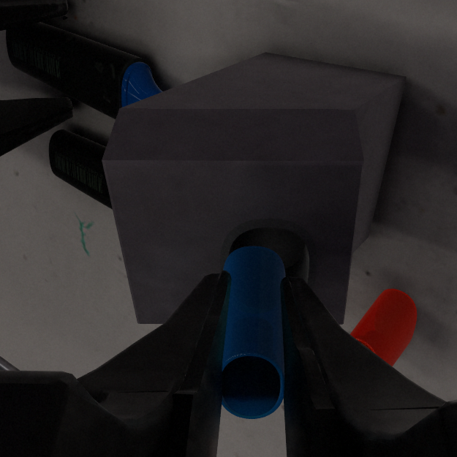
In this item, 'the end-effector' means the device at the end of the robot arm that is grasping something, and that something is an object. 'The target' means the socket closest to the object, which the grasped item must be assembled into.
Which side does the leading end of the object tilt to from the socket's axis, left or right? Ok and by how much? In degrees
0 degrees

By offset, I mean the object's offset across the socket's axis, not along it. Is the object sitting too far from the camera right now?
No

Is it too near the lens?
Yes

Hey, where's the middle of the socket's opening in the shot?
[268, 270]

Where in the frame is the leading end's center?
[254, 282]

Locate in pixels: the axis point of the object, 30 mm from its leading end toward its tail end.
[250, 385]

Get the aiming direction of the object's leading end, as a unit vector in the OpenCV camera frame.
[0.00, -0.64, 0.77]

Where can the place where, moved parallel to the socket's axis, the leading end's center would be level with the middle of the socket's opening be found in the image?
[254, 260]
